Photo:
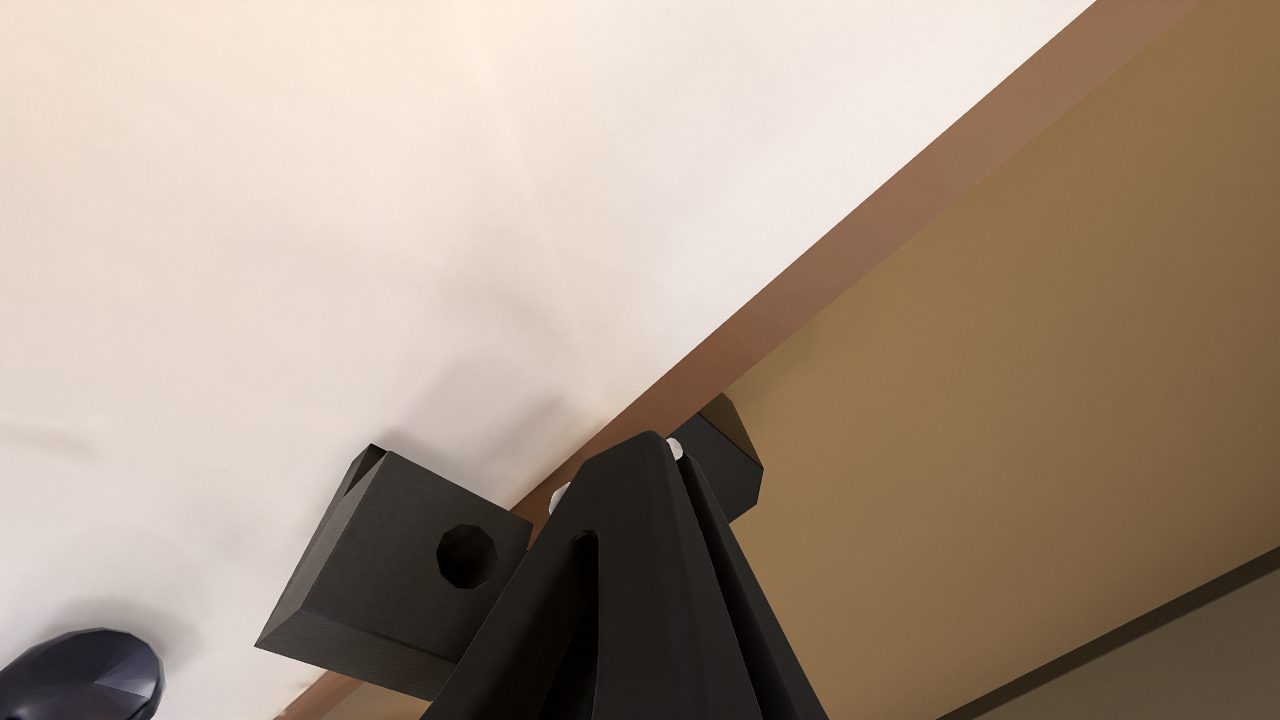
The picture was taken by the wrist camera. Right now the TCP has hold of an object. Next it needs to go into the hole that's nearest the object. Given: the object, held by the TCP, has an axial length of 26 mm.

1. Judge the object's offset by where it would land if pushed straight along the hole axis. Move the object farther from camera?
No
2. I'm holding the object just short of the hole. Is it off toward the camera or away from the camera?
It's off away from the camera.
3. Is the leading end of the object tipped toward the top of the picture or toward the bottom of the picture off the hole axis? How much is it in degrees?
Up, 1°
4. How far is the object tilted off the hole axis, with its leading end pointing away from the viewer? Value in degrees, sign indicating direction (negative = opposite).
2
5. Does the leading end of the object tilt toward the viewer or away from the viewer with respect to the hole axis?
Away
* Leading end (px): (558, 512)
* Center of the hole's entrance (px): (468, 555)
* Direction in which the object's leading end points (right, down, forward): [-0.67, 0.50, 0.55]
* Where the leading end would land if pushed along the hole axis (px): (505, 545)
